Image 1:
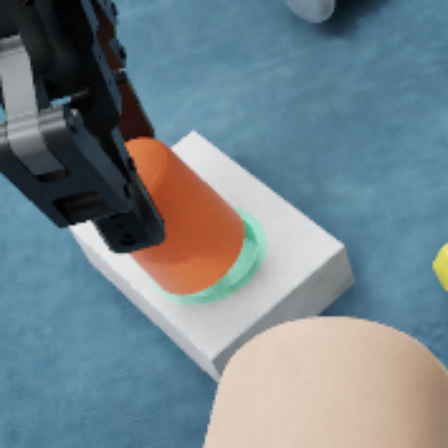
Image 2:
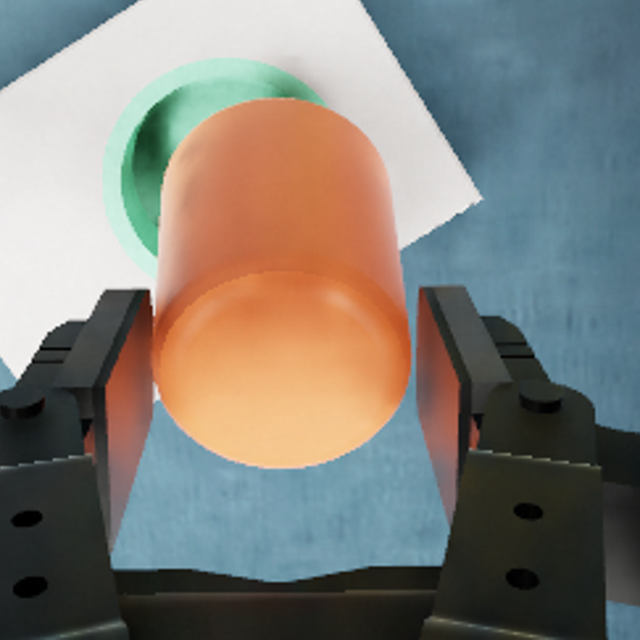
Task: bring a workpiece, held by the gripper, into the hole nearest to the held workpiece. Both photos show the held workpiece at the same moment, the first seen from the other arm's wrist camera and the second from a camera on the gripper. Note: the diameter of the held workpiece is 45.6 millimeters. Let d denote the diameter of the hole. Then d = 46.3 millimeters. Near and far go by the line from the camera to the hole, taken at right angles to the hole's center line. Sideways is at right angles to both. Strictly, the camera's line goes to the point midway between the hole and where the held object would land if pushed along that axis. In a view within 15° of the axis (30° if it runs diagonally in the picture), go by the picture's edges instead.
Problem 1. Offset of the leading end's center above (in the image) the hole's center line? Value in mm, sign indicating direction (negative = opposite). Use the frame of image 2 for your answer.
0.2

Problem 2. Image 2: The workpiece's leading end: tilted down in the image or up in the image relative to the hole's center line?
up

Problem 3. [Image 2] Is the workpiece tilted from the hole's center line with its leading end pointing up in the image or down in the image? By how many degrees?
up, 15°

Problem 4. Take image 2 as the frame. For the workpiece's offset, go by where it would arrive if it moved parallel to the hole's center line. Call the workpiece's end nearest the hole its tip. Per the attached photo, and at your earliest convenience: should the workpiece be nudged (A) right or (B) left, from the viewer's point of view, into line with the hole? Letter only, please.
B

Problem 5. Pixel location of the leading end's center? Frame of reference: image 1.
x=197, y=248

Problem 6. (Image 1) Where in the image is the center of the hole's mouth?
x=206, y=253

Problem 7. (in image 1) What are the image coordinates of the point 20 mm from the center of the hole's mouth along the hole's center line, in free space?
x=193, y=225

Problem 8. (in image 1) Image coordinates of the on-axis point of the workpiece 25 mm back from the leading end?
x=165, y=216

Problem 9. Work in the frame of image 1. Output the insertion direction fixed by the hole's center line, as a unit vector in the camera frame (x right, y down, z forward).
[0.17, 0.56, 0.81]

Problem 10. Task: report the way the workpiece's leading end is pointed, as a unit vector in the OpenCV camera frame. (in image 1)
[0.41, 0.48, 0.77]

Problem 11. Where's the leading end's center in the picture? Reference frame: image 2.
x=277, y=201

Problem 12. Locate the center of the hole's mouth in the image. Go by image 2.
x=228, y=183

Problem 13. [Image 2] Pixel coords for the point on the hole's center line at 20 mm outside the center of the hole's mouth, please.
x=222, y=206

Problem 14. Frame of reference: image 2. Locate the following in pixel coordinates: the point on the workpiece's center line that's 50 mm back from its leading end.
x=273, y=362

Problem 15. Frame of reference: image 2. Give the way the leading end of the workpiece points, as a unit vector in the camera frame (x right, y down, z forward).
[-0.03, -0.41, 0.91]

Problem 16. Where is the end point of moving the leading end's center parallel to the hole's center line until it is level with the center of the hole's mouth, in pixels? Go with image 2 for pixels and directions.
x=277, y=181

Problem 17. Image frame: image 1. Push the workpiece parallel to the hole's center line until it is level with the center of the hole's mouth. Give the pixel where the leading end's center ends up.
x=209, y=271
